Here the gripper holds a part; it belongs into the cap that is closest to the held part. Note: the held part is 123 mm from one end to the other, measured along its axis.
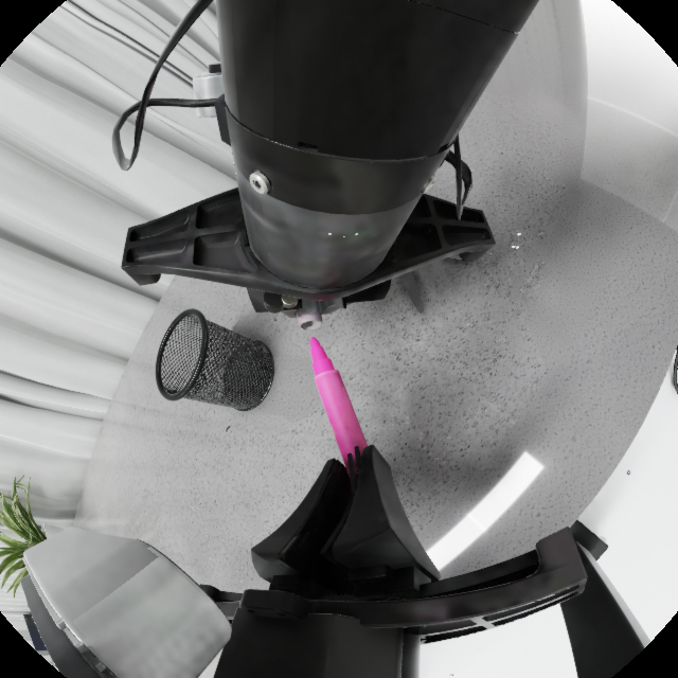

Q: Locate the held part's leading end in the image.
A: (312, 337)
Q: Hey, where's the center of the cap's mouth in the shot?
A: (310, 325)
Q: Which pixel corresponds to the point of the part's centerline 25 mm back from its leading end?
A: (325, 375)
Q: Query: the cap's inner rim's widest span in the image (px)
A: 20
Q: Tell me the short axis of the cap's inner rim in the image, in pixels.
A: 8
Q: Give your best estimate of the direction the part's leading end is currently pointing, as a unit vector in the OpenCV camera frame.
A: [-0.34, -0.87, 0.37]
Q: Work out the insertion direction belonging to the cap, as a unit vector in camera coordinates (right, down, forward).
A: [-0.16, -0.92, 0.37]
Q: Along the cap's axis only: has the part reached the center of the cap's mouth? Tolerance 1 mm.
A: No
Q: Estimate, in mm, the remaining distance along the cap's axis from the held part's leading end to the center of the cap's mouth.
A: 9.6 mm
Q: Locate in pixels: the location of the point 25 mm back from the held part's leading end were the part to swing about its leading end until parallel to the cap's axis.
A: (318, 377)
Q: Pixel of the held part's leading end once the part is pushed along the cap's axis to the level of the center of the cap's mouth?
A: (310, 322)
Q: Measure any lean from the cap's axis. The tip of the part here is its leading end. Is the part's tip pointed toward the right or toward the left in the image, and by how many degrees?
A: Toward the left, 11°
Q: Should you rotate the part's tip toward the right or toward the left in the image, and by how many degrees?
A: Toward the right, 11°
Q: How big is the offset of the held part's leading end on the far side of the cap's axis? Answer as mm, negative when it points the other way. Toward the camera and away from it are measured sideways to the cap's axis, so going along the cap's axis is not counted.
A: -4.0
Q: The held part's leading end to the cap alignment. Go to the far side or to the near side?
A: Far side
